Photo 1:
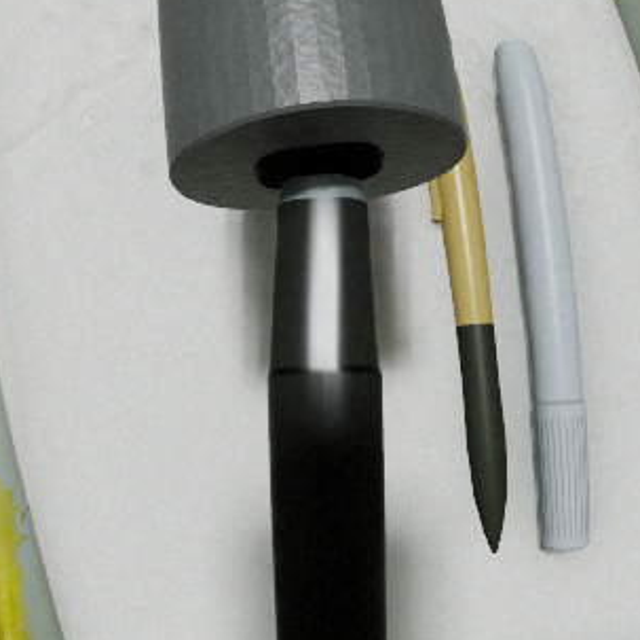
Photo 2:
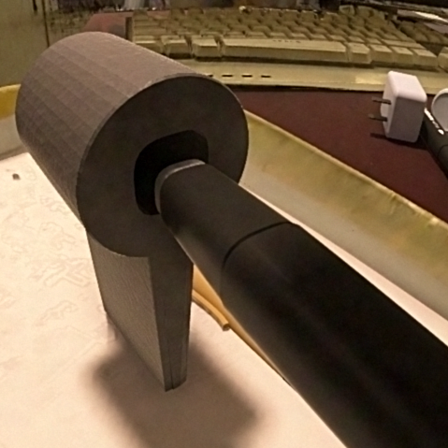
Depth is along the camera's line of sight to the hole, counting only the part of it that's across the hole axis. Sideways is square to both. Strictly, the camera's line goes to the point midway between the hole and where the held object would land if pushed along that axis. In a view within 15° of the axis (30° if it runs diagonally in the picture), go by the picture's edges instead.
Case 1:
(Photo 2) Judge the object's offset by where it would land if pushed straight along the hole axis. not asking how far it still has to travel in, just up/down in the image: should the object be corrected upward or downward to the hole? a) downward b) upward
b
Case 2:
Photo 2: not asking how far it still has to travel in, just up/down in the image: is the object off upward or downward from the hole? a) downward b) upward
a
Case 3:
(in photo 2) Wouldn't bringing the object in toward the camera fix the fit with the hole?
Yes
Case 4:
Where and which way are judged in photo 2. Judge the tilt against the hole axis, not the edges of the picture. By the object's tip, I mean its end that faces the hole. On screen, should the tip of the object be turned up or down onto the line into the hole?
down
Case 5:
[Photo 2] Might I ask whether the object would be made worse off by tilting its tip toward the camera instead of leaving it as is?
No
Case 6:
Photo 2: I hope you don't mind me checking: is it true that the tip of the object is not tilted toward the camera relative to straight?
Yes
